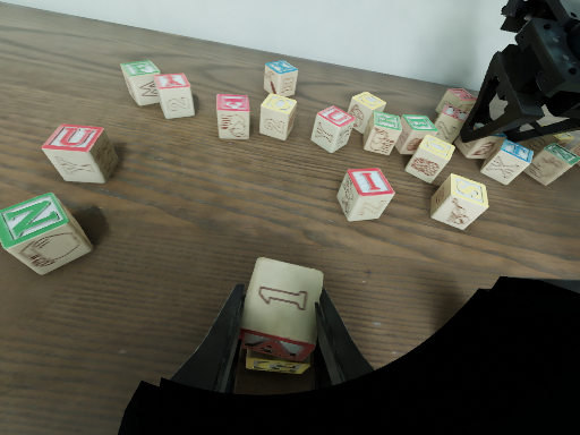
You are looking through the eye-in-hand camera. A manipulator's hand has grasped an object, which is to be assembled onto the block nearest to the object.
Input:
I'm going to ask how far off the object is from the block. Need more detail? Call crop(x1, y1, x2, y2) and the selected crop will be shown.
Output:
crop(200, 240, 330, 370)
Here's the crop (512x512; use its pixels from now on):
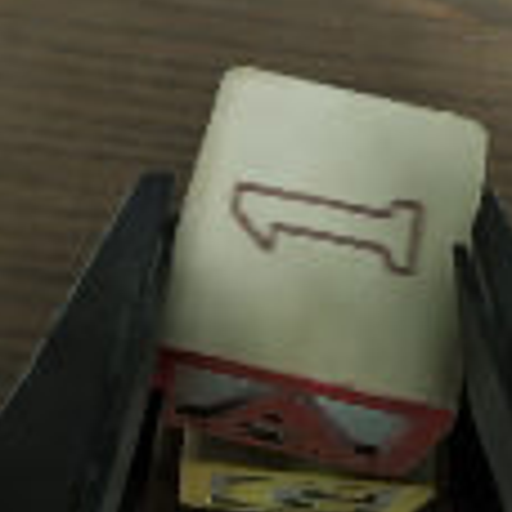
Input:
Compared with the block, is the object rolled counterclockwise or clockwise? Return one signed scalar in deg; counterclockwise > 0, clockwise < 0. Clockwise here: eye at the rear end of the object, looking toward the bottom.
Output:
-7
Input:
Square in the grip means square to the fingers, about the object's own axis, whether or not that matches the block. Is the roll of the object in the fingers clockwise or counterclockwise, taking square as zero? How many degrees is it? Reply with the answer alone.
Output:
10° clockwise
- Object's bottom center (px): [301, 316]
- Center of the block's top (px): [325, 336]
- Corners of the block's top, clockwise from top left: [224, 203], [443, 229], [440, 490], [185, 464]
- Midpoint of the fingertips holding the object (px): [312, 210]
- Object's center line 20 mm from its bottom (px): [321, 257]
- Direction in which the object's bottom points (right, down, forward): [-0.15, 0.62, 0.77]
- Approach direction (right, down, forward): [-0.14, 0.62, 0.77]
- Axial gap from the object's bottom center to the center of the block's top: 2.0 mm
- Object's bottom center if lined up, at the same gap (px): [327, 332]
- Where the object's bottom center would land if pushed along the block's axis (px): [299, 321]
